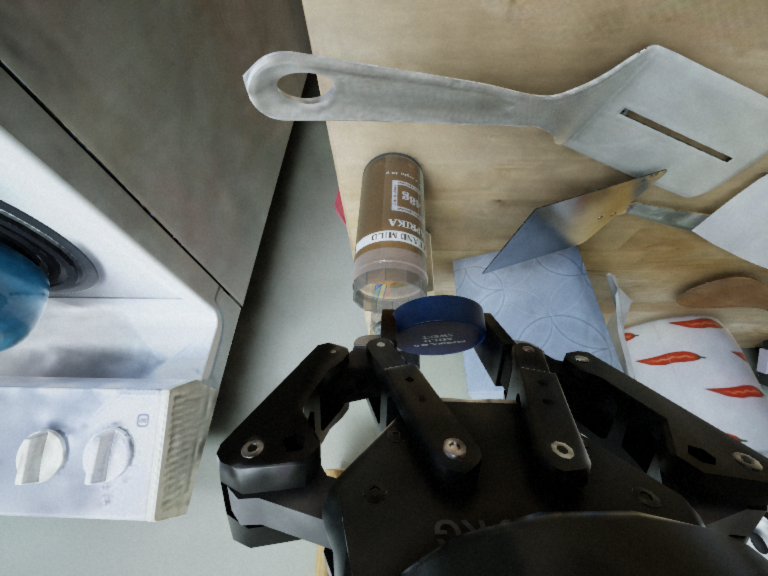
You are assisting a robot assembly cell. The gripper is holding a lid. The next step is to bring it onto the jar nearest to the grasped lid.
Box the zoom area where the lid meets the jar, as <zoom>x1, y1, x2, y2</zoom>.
<zoom>330, 110, 650, 430</zoom>
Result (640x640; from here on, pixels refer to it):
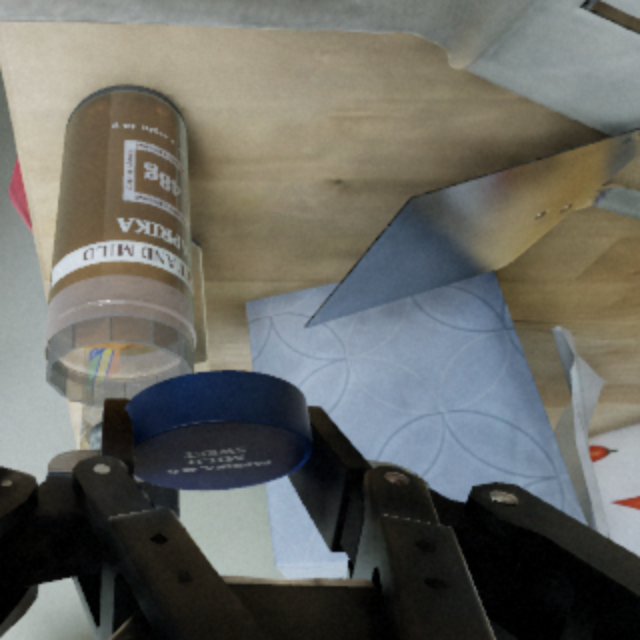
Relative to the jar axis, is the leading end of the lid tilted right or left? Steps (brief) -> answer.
Leading end at (212, 414)
10 mm back along its center line: (216, 449)
If it were straight, that would be at (215, 449)
The difference has a component of 1.0 px right
At about 3.89 px/mm, that's 1.0 / 3.89 = 0.3 mm
Its tail end leans asin(0.3 / 10) = 2° that way, so its leading end points left
Answer: left
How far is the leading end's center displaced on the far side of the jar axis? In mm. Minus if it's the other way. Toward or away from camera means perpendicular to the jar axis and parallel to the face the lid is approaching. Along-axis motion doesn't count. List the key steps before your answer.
Leading end at (212, 414), jar at (119, 378)
Gap along the axis ≈ 12.6 mm
Pushed straight on, it lands at (209, 373)
Its miss has a component of 3.3 px toward the camera
Scale that way ≈ 1.65 px/mm
Offset = 3.3 / 1.65 = 2.0 mm
Answer: -2.0
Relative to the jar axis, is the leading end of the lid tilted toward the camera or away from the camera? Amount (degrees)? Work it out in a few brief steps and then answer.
Leading end at (212, 414)
10 mm back along its center line: (216, 449)
If it were straight, that would be at (215, 449)
The difference has a component of 0.4 px toward the camera
At about 1.41 px/mm, that's 0.4 / 1.41 = 0.3 mm
Its tail end leans asin(0.3 / 10) = 2° that way, so its leading end points away from the camera
Answer: 2° away
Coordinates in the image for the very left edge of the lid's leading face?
(122, 418)
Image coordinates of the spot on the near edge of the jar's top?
(112, 340)
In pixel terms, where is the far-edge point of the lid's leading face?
(208, 449)
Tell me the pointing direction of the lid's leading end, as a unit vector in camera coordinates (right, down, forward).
[0.00, -0.85, 0.52]
